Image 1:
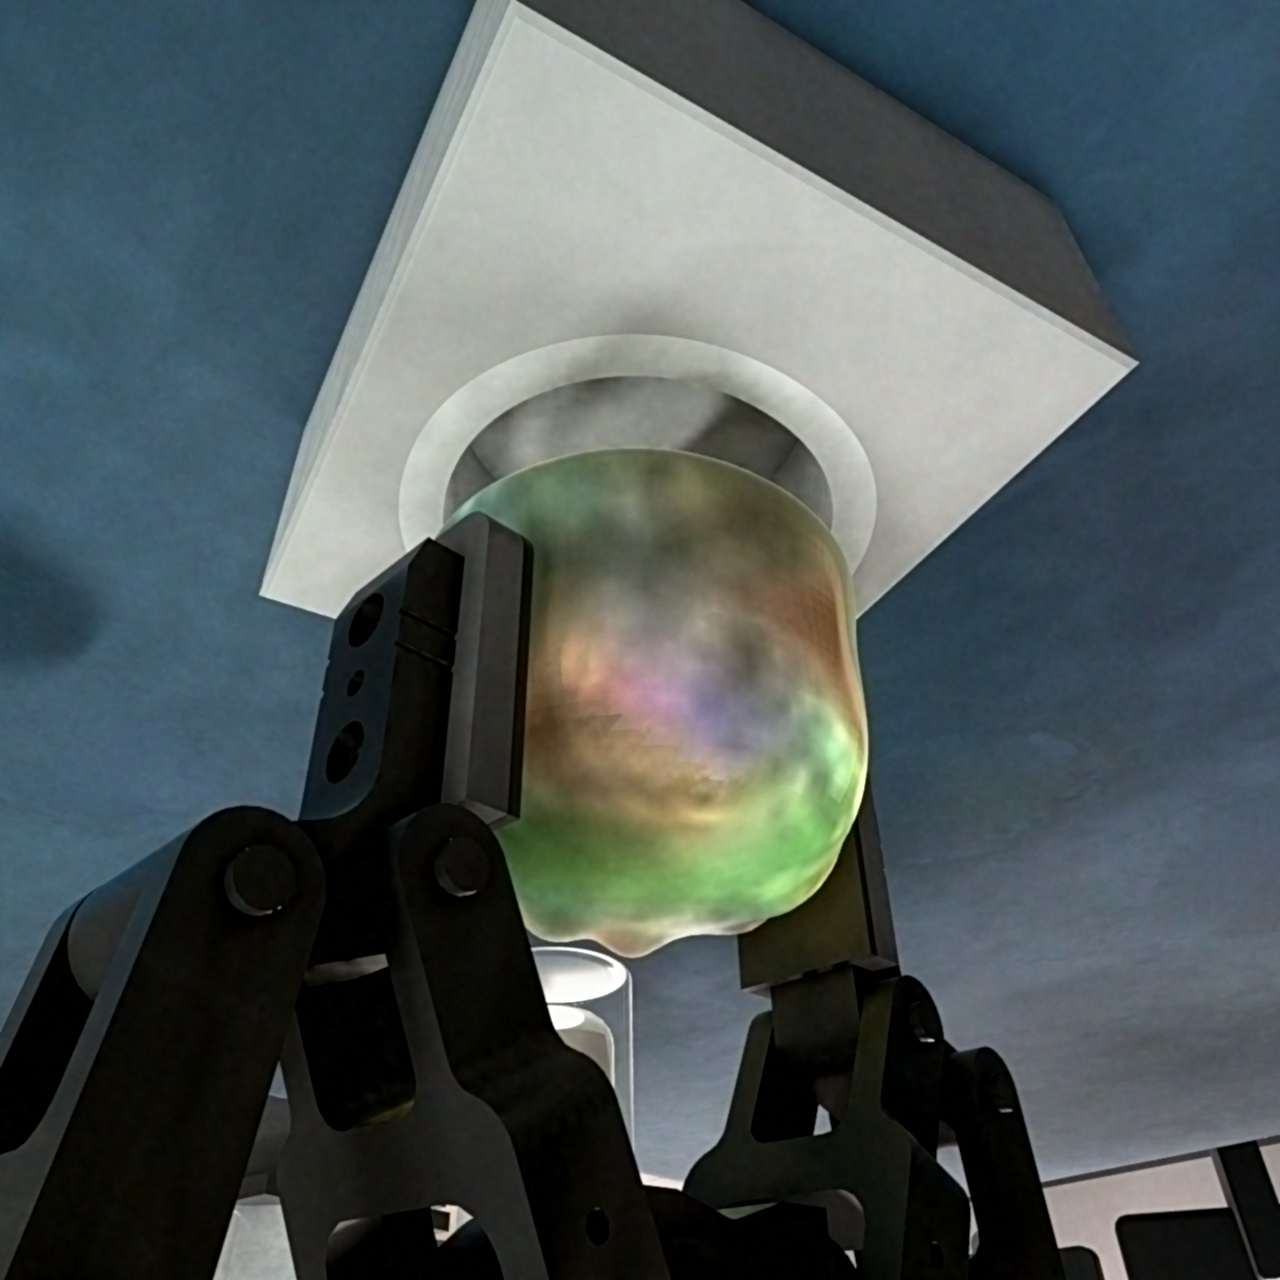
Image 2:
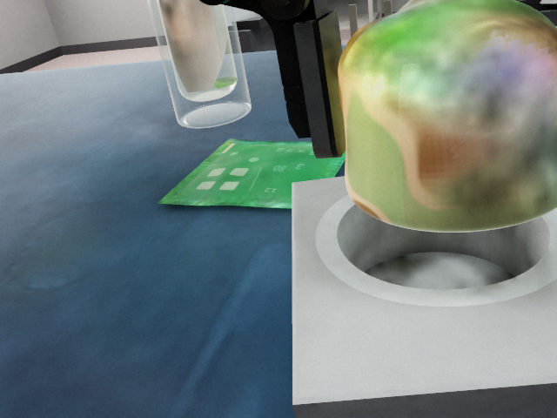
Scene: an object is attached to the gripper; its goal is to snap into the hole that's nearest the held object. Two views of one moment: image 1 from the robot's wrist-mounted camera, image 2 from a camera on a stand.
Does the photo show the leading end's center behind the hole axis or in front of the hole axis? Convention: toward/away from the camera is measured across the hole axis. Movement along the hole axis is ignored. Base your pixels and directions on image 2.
In front

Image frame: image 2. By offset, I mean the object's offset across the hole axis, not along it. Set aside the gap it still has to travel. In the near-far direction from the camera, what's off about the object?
It's too near the camera.

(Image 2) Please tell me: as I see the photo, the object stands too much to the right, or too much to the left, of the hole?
Too much to the right

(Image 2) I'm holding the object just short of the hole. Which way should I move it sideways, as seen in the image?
Left.

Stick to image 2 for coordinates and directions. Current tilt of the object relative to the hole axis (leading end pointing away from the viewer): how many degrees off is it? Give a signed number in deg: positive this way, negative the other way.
-2.9

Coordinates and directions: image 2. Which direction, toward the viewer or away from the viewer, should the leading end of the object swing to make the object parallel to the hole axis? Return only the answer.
Away

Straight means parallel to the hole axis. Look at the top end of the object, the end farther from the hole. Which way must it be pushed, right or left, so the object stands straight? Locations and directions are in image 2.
Right

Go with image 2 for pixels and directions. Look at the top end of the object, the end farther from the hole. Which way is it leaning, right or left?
Left
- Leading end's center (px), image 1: [633, 586]
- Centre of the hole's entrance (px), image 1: [638, 532]
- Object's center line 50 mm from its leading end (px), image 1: [642, 915]
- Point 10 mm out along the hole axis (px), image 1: [639, 577]
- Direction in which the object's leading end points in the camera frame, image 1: [-0.02, -0.82, 0.57]
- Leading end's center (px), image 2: [455, 183]
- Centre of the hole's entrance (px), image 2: [437, 227]
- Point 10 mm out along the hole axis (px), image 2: [437, 199]
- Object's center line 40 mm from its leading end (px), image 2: [450, 40]
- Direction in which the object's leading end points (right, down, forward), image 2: [0.18, 0.89, 0.43]
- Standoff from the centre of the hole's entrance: 17.6 mm
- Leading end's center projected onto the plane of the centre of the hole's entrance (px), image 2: [454, 234]
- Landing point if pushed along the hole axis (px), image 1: [632, 503]

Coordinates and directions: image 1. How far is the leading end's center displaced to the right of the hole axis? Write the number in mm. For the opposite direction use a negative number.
-0.9

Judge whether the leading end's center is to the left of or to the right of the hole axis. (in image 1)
Left
